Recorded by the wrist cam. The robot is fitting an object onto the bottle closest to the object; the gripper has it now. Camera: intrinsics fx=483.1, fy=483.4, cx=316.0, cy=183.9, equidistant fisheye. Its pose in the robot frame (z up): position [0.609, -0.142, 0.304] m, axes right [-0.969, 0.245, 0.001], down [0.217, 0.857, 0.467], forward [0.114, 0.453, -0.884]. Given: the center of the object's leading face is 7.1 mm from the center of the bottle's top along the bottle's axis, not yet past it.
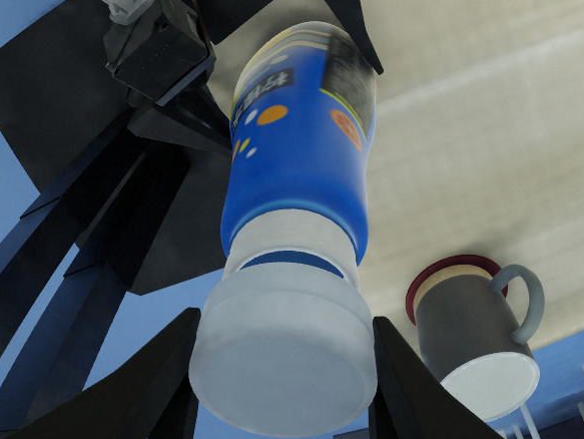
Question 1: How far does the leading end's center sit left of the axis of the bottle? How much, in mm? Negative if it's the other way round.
+0.3
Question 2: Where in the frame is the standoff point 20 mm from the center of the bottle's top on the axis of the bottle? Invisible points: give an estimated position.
(286, 359)
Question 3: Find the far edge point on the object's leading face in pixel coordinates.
(283, 378)
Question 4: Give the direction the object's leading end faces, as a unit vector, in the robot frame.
[-0.02, -0.01, -1.00]
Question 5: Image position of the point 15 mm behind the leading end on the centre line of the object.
(283, 374)
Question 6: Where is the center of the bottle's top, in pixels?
(290, 299)
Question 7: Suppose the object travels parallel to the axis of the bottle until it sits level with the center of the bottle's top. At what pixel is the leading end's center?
(288, 307)
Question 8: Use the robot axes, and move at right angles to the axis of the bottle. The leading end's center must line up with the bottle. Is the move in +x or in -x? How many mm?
1.1 mm -x
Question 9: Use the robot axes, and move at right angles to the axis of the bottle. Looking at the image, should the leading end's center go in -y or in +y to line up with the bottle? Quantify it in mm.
2.4 mm -y
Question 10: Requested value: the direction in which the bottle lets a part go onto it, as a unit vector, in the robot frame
[0.00, 0.00, -1.00]
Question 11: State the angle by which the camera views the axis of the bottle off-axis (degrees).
42
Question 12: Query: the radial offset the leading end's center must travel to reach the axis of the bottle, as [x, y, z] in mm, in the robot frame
[-1.1, -2.4, 0.0]
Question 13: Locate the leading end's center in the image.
(287, 326)
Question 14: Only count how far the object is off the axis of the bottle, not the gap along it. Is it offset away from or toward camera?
Away
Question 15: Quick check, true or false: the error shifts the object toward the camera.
False
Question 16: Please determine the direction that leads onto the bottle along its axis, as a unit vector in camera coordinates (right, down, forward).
[0.00, -0.47, 0.88]
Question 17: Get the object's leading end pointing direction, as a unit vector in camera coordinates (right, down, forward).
[0.01, -0.48, 0.88]
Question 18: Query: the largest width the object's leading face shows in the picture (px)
170
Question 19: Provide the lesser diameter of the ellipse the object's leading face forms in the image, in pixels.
117
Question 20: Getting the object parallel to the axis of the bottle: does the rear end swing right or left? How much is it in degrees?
1 degree right
